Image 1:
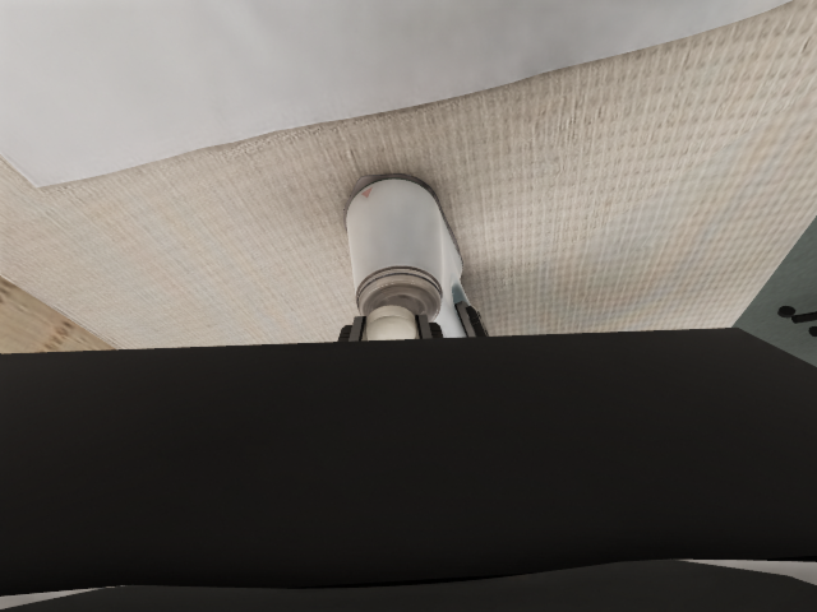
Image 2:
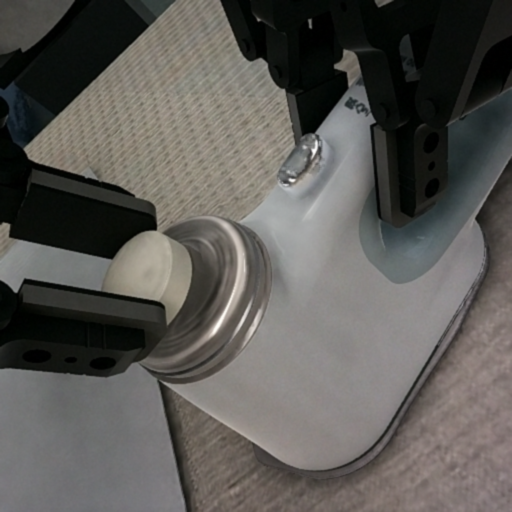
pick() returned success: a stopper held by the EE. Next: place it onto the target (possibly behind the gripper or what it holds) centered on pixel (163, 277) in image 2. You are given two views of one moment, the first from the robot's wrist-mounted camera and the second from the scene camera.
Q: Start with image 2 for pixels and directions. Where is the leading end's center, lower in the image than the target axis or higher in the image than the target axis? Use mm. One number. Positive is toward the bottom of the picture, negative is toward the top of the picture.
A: 4.1

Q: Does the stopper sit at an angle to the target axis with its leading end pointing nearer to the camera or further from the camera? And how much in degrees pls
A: Nearer, 3°

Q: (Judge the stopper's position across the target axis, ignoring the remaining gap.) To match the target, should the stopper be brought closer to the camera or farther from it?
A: Farther

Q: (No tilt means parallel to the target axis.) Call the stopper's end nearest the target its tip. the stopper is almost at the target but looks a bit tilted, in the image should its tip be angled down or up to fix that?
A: its tip should be angled down.

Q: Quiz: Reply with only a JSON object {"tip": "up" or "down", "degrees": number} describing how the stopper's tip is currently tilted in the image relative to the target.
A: {"tip": "up", "degrees": 4}
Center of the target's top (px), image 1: (400, 318)
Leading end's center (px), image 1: (391, 323)
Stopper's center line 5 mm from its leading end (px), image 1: (391, 329)
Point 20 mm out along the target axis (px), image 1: (402, 344)
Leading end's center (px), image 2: (154, 288)
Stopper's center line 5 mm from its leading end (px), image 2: (141, 282)
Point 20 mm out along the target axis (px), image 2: (115, 248)
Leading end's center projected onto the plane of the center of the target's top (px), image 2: (164, 293)
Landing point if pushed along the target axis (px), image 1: (390, 318)

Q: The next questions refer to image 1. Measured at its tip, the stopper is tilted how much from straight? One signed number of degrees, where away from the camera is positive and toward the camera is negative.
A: +5°
